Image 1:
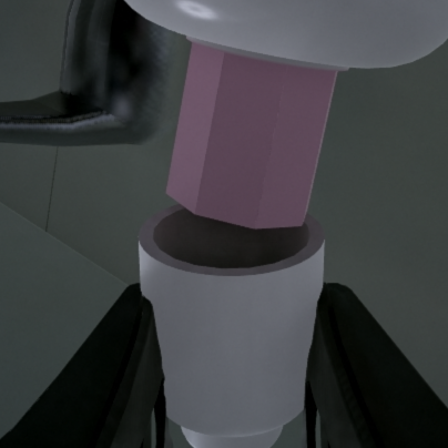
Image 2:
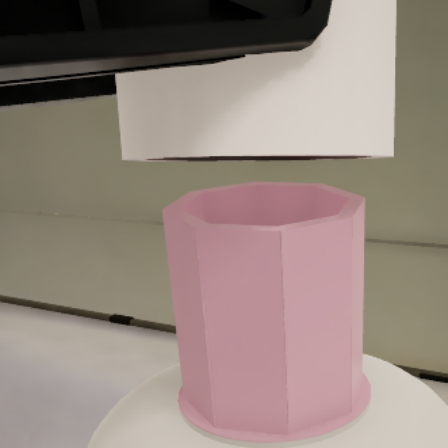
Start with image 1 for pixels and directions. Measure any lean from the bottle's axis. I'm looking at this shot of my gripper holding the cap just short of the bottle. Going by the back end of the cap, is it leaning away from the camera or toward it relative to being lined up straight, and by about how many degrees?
Away from the camera, 5°

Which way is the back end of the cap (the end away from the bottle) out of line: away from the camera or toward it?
Away from the camera

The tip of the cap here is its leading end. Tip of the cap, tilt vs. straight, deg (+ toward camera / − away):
5°

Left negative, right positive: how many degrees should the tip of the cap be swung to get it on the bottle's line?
10°

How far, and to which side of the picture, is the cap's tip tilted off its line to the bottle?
10° to the left
